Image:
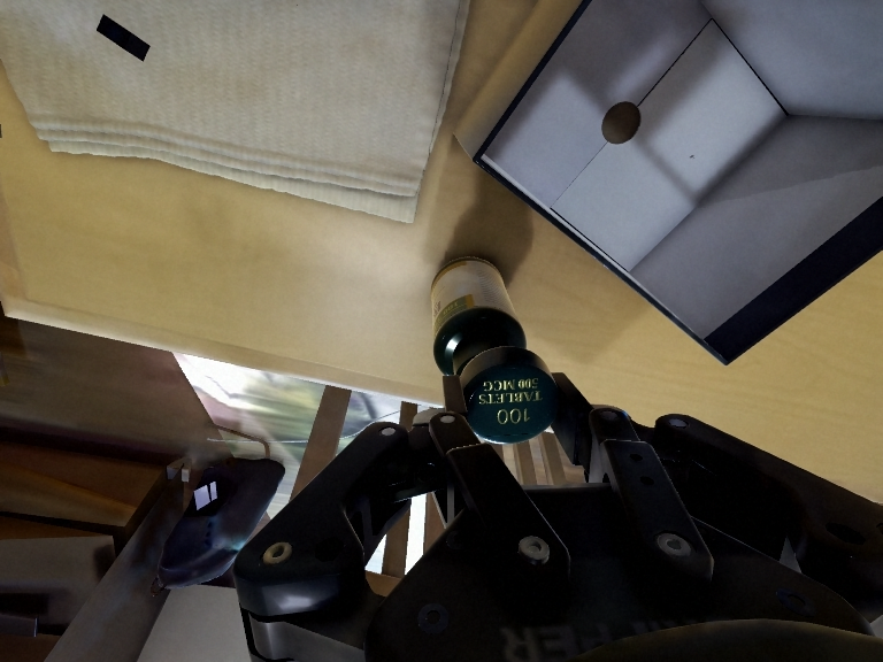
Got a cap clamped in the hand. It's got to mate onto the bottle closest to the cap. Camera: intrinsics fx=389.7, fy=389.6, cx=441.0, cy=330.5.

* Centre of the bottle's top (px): (486, 378)
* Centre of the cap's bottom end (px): (504, 385)
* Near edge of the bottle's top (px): (479, 353)
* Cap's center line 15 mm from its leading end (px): (510, 407)
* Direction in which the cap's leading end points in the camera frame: [0.00, -0.46, 0.89]
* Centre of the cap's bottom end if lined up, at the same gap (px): (492, 407)
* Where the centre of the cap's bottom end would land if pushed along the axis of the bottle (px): (496, 357)

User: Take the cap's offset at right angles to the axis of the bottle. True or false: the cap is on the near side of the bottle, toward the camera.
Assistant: True

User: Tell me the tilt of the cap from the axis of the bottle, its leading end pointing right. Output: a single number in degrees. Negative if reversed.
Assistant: +1

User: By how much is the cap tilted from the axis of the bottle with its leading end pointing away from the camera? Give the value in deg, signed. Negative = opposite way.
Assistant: +4
